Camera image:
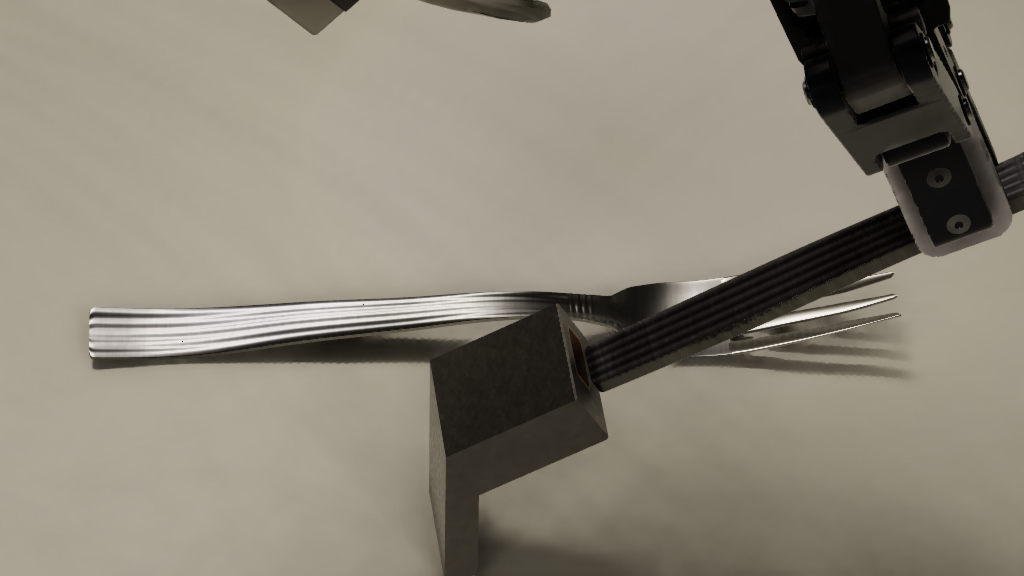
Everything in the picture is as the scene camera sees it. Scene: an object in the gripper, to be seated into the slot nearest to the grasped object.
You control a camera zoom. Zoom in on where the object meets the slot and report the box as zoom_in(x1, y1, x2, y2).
zoom_in(530, 230, 780, 480)
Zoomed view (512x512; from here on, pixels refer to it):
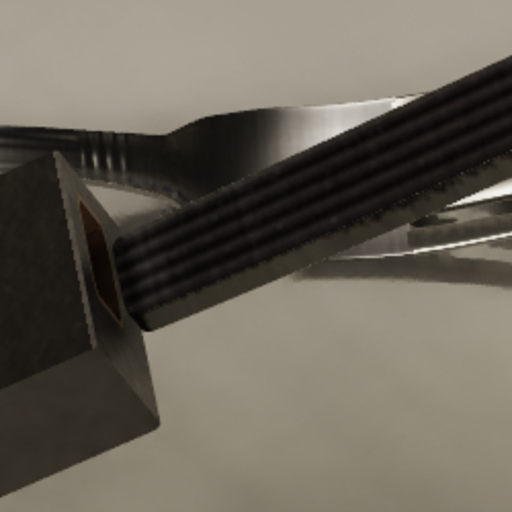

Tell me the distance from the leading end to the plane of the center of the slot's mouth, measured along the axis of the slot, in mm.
1.3 mm

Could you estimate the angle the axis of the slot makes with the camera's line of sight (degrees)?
76 deg

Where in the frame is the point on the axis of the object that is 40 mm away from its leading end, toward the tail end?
[448, 145]

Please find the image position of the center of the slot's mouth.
[100, 261]

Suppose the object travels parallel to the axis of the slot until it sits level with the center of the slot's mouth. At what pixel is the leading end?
[115, 293]

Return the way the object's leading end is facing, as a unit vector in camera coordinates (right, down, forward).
[-0.88, 0.40, 0.26]

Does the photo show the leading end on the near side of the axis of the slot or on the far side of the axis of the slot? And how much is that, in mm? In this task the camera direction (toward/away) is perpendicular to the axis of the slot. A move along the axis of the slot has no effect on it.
far side, 0.4 mm

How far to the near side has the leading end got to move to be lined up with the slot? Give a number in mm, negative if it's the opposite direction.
0.4

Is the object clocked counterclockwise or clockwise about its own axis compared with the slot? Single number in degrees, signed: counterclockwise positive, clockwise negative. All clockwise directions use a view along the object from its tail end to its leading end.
3

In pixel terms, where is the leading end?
[126, 288]
